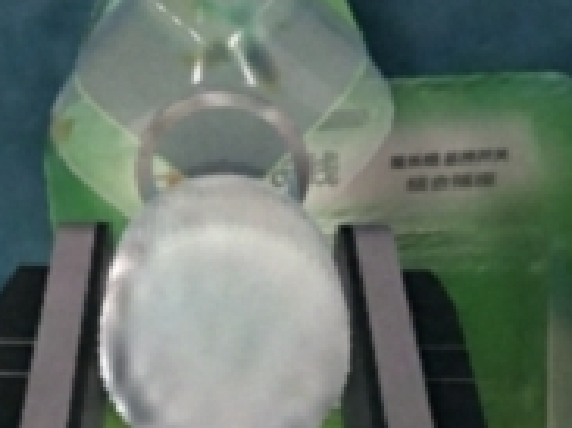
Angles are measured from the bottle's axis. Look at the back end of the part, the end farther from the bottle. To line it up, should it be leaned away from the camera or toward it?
Away
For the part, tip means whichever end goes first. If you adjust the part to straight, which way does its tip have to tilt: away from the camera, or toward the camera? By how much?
Toward the camera, 8.6 degrees
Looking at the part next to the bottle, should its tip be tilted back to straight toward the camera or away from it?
Its tip should be tilted back toward the camera.
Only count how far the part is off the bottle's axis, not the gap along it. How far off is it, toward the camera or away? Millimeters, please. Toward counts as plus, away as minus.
+3.2 mm
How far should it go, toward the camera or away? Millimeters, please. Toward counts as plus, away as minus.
-3.2 mm
